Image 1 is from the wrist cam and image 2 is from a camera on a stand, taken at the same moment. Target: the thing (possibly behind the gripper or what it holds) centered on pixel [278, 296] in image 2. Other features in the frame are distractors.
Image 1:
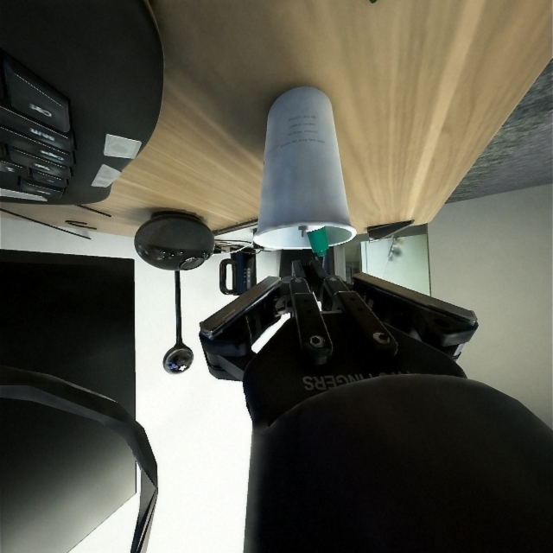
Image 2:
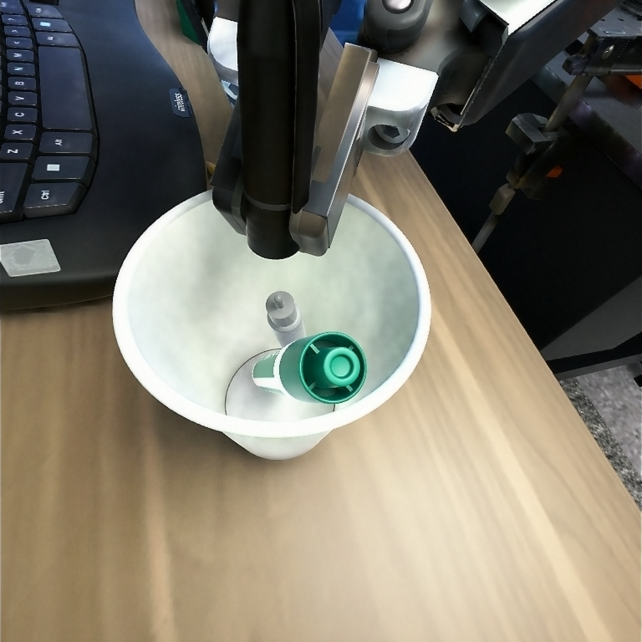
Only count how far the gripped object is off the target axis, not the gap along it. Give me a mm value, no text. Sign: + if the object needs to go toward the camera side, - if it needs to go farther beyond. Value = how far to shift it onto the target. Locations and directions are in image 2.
-3
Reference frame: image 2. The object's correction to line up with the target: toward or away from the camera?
Away
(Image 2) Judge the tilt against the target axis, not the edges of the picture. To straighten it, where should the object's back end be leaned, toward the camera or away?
It should be leaned toward the camera.
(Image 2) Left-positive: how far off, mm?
1 mm
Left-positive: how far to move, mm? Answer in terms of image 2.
-1 mm
